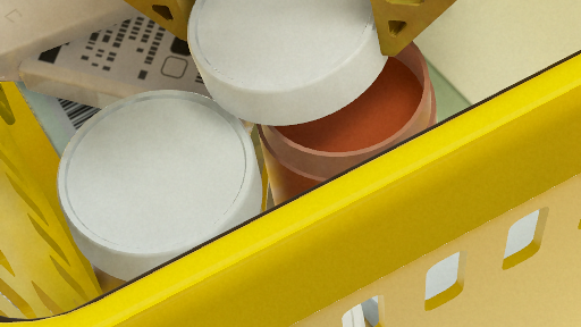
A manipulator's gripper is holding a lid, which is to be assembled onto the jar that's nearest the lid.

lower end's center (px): [296, 47]
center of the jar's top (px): [341, 84]
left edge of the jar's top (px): [254, 98]
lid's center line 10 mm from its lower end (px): [287, 23]
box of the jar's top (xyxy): [254, 15, 429, 156]
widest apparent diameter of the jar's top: 176 px
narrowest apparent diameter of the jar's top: 140 px
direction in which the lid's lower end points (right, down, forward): [0.24, 0.58, 0.78]
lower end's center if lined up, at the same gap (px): [339, 67]
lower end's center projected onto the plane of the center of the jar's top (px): [299, 64]
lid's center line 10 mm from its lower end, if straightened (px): [292, 24]

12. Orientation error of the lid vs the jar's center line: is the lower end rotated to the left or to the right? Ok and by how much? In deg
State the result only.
right, 7 deg

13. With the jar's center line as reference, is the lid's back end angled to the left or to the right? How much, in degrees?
left, 7 deg

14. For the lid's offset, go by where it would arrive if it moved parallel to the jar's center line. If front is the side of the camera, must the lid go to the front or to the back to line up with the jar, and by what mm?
To the front, 9 mm.

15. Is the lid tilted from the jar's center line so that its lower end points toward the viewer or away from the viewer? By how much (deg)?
toward, 3 deg

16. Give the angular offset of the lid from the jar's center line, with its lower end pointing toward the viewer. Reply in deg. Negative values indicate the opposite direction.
3
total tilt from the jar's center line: 8 deg
